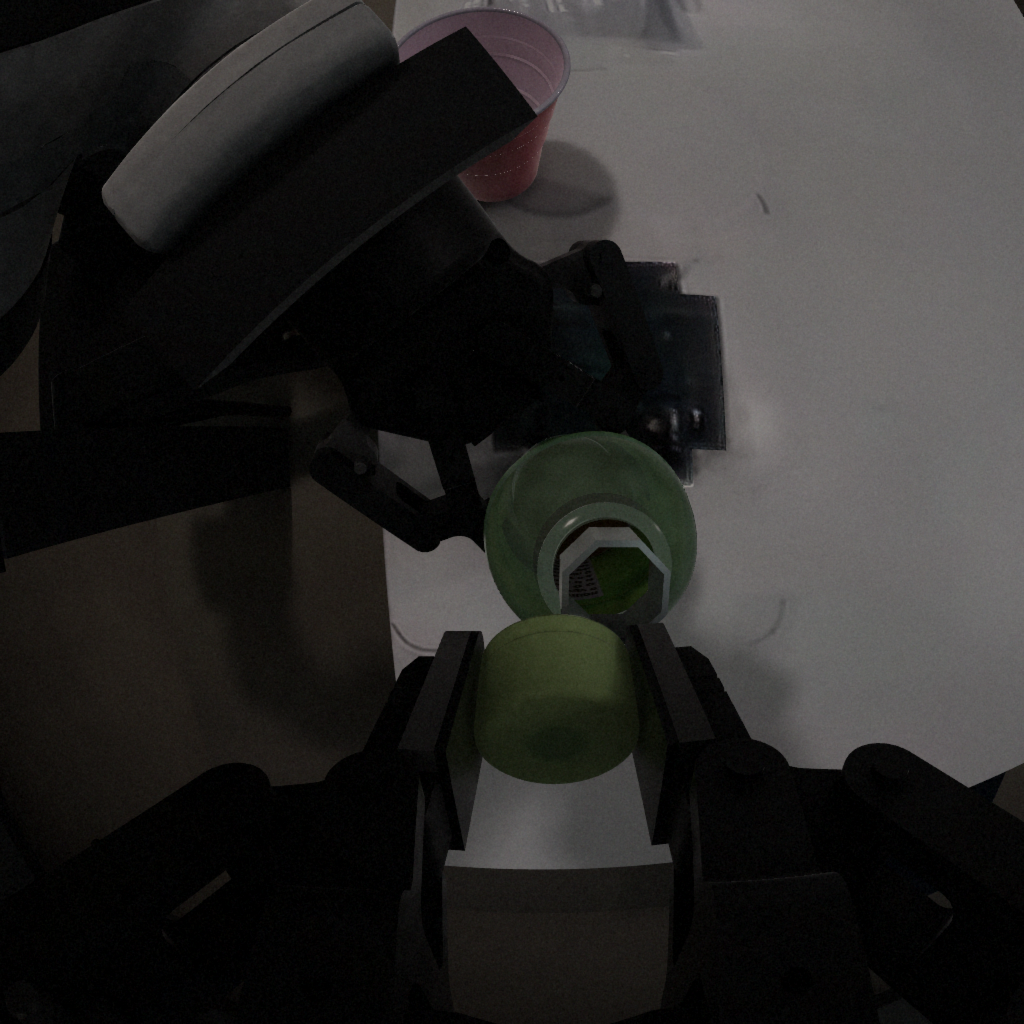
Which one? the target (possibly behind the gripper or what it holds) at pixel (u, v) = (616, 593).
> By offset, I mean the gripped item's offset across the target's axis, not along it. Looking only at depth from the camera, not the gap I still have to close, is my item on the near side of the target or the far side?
It's on the far side.
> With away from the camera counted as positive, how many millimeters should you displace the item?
-10.1 mm
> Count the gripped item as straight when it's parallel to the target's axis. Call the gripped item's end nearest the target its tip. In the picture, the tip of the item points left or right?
right
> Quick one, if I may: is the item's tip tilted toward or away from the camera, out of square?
Toward
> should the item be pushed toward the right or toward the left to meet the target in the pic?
toward the right
